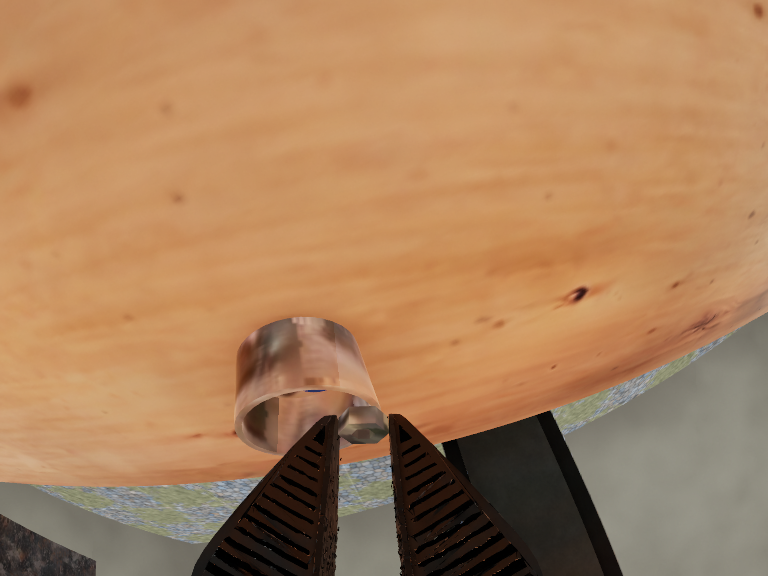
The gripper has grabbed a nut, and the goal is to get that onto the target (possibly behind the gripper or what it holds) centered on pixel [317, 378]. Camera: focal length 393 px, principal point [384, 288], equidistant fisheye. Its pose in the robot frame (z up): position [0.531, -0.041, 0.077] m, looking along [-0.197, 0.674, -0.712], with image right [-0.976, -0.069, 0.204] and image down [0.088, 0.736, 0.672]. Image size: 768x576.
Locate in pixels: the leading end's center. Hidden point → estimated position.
[363, 417]

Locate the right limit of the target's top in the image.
[342, 374]

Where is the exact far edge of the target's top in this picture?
[320, 392]

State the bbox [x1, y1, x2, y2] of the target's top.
[291, 363, 342, 392]

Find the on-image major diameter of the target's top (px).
51 px

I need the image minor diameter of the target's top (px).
29 px

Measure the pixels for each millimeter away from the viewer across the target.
1.8

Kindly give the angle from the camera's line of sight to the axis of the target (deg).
55.6°

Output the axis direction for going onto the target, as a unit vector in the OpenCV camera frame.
[-0.20, -0.67, 0.71]

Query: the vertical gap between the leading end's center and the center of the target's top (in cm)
2.0 cm

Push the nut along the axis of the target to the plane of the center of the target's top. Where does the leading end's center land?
[351, 356]

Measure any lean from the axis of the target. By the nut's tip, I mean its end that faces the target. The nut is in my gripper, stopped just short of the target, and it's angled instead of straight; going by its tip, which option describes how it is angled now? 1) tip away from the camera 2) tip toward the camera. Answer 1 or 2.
1

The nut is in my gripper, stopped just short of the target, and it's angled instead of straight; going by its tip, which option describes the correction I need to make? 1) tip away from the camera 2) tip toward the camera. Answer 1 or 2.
2

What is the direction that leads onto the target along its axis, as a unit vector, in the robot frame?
[0.00, 0.00, -1.00]

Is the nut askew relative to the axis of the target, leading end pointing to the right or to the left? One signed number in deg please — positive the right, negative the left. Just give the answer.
+9.7

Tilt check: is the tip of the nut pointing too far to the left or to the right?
right

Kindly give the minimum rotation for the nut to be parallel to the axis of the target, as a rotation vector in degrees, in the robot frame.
[-2, -10, 0]

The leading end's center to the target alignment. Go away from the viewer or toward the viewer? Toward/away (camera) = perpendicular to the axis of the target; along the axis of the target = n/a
Away

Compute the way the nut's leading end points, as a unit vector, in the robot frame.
[-0.17, 0.03, -0.98]
